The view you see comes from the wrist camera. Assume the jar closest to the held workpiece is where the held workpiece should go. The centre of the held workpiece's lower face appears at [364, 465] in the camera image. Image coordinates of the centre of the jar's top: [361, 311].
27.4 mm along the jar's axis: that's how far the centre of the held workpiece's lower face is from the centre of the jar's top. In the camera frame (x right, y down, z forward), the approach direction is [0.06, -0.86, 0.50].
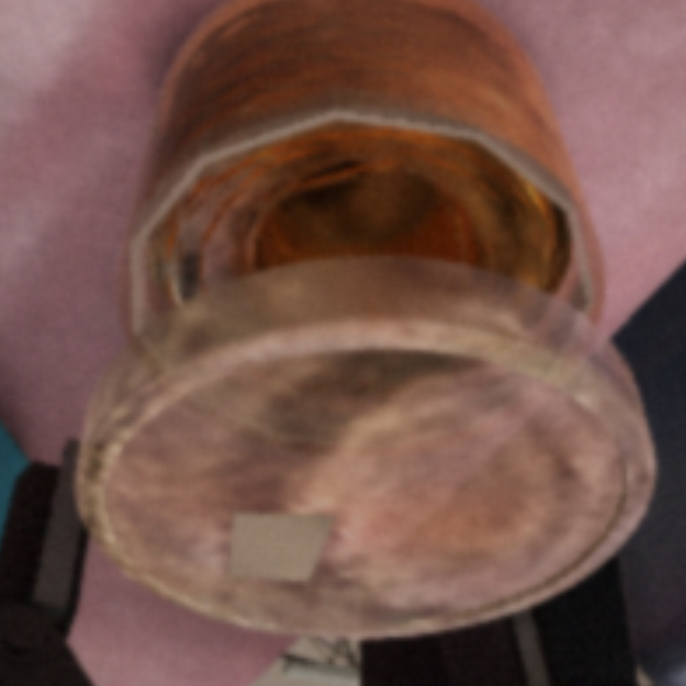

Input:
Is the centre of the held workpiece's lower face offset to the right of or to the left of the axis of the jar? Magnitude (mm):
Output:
left, 0.2 mm
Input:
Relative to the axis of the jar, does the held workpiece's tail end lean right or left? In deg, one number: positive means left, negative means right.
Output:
-1
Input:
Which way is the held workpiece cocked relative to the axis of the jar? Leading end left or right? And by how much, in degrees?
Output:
left, 1°
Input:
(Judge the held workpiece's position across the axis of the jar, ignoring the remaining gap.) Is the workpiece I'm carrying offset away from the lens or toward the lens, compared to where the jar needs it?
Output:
It's offset away from the lens.
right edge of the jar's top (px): [590, 310]
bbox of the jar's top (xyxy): [129, 116, 589, 446]
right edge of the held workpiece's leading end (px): [633, 458]
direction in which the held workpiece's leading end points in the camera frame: [0.04, -0.86, 0.50]
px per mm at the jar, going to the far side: 4.1
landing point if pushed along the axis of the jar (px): [361, 338]
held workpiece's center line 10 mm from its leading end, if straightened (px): [365, 519]
